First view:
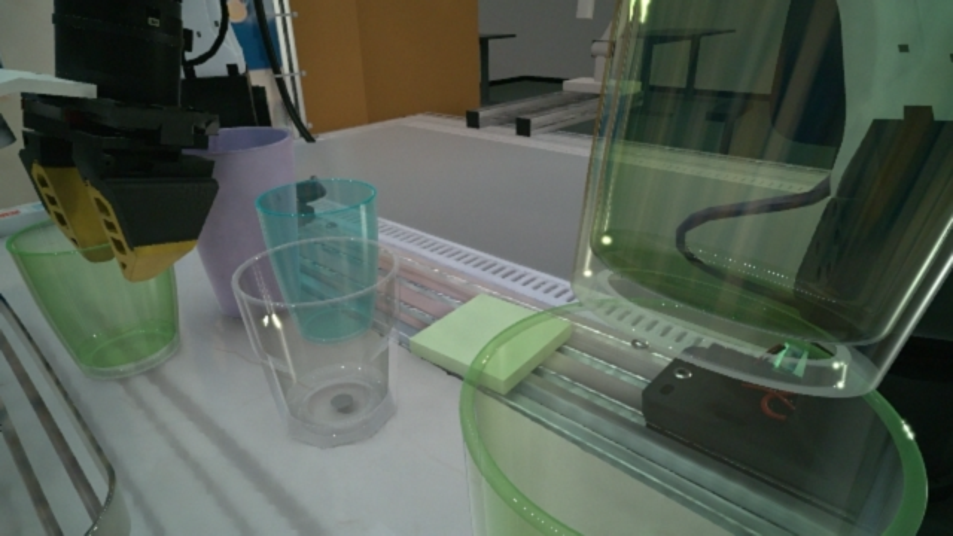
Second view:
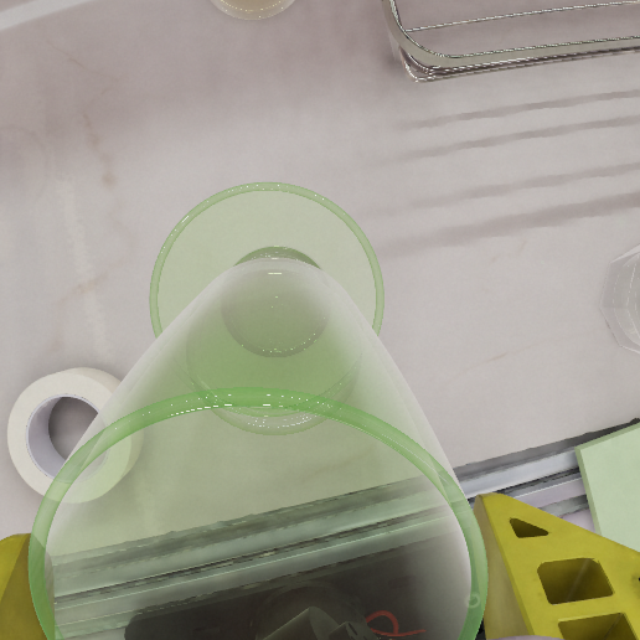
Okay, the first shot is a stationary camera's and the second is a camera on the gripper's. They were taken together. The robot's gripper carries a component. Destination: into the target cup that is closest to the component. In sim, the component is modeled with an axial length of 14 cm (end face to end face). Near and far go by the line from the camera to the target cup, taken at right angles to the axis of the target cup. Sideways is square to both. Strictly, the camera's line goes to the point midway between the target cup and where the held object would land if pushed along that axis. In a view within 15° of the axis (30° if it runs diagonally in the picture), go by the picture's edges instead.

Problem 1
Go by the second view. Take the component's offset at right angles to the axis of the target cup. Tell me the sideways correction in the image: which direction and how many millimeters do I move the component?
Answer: Left, 3.2 mm

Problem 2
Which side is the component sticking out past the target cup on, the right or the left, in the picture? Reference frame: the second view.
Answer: right

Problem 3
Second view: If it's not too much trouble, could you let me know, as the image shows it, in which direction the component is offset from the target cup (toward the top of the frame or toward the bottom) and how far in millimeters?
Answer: Toward the bottom of the frame, 14.9 mm

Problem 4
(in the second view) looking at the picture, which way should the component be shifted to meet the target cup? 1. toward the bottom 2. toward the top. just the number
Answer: 2

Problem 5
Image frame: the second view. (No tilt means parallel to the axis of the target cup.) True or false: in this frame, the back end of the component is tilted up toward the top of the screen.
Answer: False
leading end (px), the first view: (709, 324)
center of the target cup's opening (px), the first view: (669, 394)
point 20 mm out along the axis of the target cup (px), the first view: (682, 305)
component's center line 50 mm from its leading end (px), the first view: (797, 77)
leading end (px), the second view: (274, 343)
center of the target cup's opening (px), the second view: (266, 299)
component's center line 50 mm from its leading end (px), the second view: (270, 403)
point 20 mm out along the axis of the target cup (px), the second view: (263, 298)
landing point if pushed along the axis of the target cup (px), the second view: (275, 342)
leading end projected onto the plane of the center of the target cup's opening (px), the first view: (703, 362)
